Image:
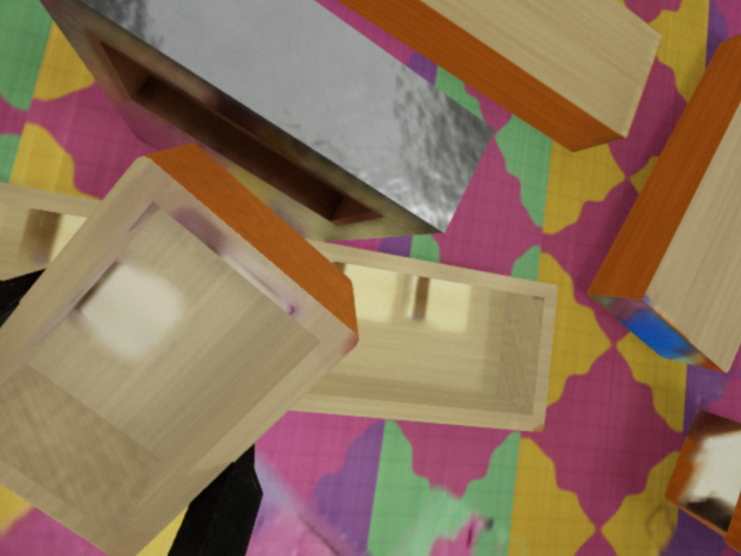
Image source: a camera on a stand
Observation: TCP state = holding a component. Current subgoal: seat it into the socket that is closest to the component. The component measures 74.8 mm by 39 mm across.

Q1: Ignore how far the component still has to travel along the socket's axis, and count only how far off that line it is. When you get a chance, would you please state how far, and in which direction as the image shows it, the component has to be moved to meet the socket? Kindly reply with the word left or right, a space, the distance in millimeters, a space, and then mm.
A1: left 20 mm
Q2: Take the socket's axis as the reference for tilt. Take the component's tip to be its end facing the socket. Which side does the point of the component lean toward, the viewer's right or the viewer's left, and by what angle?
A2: The viewer's right, 10°
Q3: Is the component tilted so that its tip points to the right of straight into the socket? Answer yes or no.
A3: yes
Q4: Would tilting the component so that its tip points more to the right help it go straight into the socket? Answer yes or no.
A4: no
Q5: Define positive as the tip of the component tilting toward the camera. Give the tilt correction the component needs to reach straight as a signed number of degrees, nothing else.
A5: -24
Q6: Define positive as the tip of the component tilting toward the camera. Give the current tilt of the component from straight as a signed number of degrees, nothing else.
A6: 24
